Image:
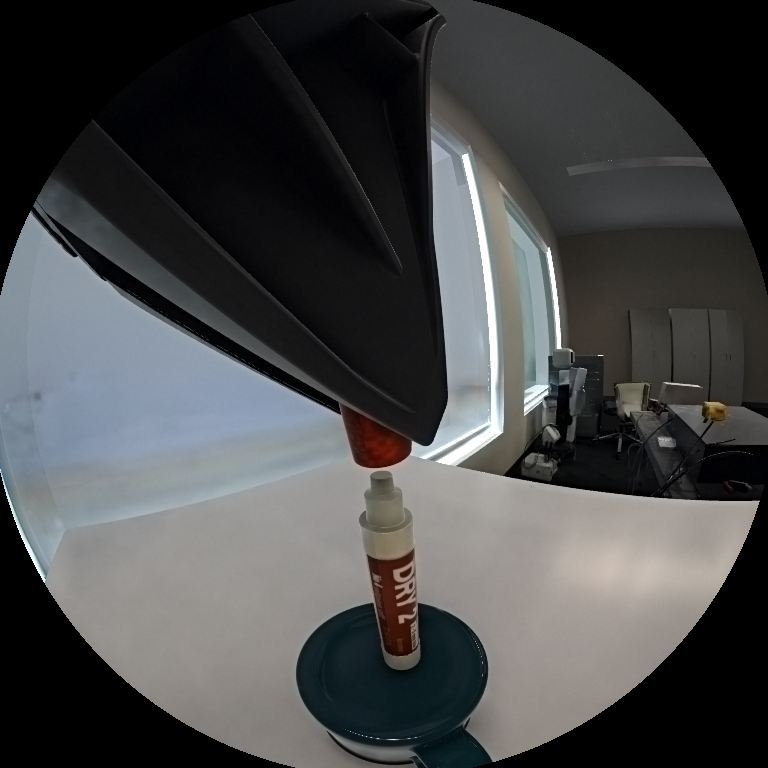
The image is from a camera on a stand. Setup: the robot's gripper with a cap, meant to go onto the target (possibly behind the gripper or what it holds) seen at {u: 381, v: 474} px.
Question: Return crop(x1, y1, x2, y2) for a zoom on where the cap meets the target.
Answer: crop(300, 360, 470, 530)
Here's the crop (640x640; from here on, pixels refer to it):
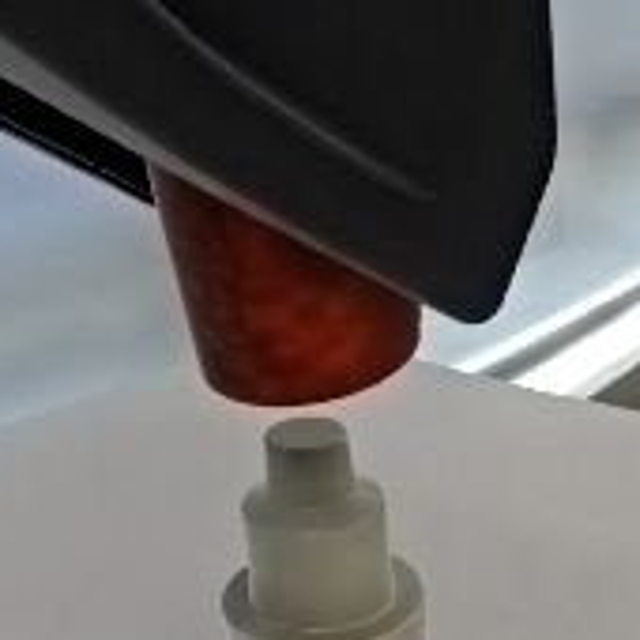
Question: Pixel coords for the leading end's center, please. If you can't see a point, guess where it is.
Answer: (311, 351)
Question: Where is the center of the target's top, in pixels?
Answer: (305, 431)
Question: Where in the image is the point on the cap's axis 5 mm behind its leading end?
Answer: (298, 281)
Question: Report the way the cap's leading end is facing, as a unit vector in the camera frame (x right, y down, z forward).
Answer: [0.16, 0.97, 0.20]
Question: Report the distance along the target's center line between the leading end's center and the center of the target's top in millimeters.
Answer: 11.0 mm
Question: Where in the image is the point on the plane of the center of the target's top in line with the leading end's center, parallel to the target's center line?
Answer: (321, 499)
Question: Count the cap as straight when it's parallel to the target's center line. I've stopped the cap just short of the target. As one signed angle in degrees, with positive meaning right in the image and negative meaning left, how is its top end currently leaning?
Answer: -6°
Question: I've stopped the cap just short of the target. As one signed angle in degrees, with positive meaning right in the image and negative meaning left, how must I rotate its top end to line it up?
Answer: 6°
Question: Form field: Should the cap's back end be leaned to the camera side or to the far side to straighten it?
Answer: The back end should be leaned 6° to the far side.
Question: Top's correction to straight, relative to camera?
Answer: 6° away from the camera.
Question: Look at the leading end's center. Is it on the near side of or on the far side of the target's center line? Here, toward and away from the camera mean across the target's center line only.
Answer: Near side
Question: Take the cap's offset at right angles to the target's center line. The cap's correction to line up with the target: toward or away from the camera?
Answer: Away
